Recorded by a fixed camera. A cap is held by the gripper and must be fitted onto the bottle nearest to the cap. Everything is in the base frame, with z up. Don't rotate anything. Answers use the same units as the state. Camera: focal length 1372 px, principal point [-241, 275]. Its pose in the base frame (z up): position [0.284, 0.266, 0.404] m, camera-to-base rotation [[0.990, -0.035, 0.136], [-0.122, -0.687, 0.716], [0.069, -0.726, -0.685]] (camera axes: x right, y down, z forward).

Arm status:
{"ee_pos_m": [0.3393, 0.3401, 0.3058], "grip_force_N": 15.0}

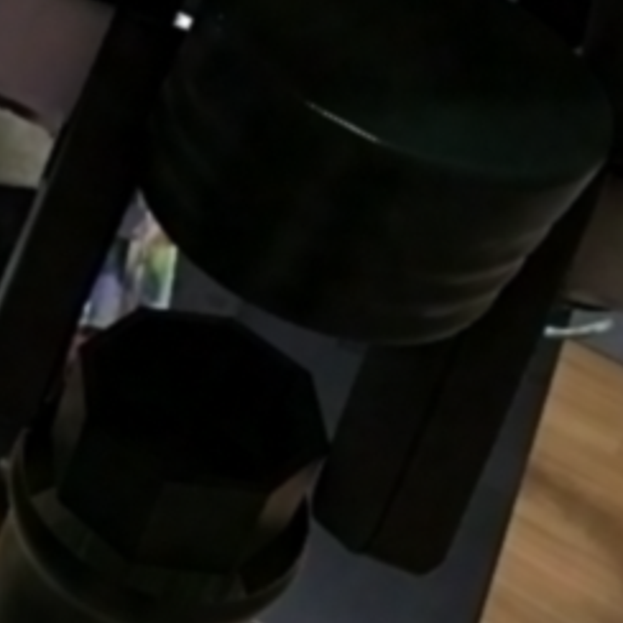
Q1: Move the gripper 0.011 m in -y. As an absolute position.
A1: [0.3393, 0.3291, 0.3058]

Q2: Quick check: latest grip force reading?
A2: 15.0 N

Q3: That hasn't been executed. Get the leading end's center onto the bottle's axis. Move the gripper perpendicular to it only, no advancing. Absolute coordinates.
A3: [0.3398, 0.3443, 0.3058]
